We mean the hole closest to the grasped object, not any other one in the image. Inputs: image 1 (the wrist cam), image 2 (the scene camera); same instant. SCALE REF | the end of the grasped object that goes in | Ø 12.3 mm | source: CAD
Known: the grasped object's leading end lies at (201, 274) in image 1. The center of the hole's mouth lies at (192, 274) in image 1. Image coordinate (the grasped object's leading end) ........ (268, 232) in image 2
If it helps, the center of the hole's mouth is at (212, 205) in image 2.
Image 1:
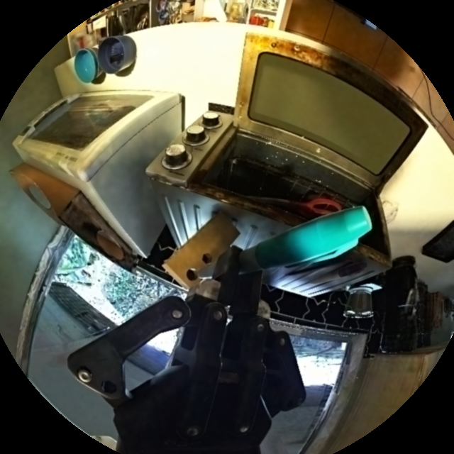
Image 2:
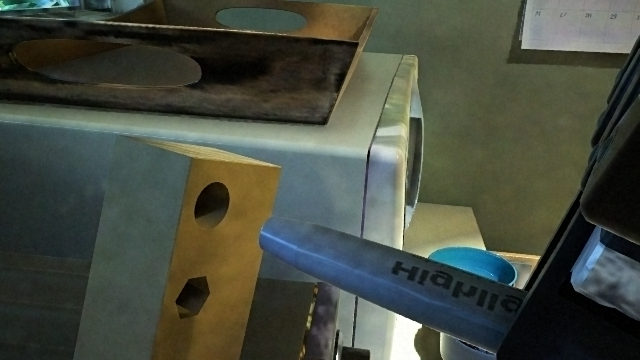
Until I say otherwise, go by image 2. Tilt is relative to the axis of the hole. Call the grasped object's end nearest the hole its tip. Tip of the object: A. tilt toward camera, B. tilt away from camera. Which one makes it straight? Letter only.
B
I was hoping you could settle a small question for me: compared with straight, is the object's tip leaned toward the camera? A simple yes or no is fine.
Yes
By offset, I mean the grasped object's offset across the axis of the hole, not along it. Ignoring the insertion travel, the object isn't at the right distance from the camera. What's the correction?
Move it farther from the camera.
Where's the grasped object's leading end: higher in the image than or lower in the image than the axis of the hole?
lower
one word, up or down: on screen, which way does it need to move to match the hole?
up
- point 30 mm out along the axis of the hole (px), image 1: (202, 273)
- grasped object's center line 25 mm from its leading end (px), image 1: (210, 271)
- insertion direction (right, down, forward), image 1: [-0.50, 0.27, 0.82]
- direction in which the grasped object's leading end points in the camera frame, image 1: [-0.48, 0.33, 0.81]
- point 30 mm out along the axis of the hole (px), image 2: (299, 236)
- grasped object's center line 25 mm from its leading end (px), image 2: (355, 264)
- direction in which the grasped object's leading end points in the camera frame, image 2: [-0.86, -0.26, 0.45]
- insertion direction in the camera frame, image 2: [-0.83, -0.23, 0.50]
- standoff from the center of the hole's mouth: 21.7 mm
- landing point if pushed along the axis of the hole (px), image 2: (207, 210)
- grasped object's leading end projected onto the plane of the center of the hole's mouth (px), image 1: (194, 274)
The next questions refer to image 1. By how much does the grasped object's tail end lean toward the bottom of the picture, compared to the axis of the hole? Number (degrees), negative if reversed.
-3
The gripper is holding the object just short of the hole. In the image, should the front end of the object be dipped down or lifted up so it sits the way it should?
up
